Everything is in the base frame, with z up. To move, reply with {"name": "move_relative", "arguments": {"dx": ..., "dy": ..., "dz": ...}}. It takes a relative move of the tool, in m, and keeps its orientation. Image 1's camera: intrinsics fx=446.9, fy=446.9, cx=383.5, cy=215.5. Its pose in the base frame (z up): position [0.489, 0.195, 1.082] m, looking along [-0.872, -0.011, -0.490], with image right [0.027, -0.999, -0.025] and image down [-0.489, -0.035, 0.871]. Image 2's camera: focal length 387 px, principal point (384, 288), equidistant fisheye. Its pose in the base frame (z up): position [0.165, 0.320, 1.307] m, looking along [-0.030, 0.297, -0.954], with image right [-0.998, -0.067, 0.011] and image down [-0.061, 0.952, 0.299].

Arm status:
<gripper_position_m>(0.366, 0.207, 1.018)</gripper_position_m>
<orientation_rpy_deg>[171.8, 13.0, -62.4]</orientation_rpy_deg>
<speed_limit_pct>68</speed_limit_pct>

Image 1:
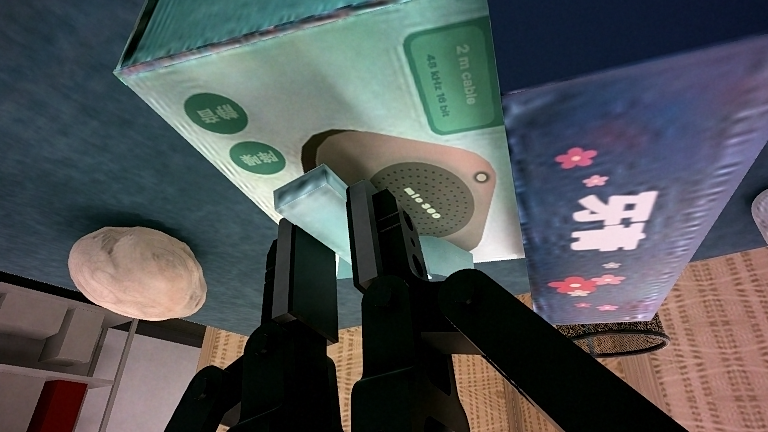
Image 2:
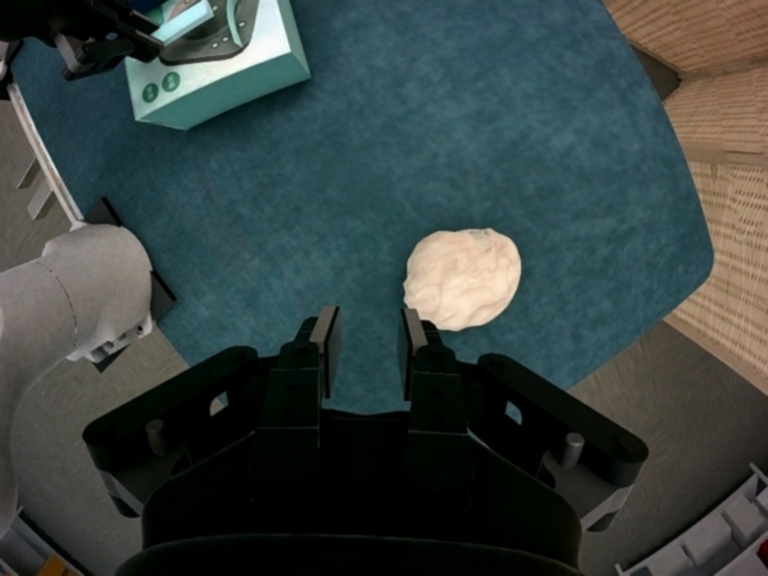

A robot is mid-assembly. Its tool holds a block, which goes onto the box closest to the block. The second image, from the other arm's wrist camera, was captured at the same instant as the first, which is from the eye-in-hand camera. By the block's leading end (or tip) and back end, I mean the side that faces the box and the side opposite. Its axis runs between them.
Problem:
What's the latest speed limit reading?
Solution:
68%

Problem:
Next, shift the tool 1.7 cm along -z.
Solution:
{"name": "move_relative", "arguments": {"dx": 0.000, "dy": 0.000, "dz": -0.017}}

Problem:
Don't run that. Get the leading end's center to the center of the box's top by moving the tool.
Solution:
{"name": "move_relative", "arguments": {"dx": -0.010, "dy": -0.006, "dz": -0.024}}
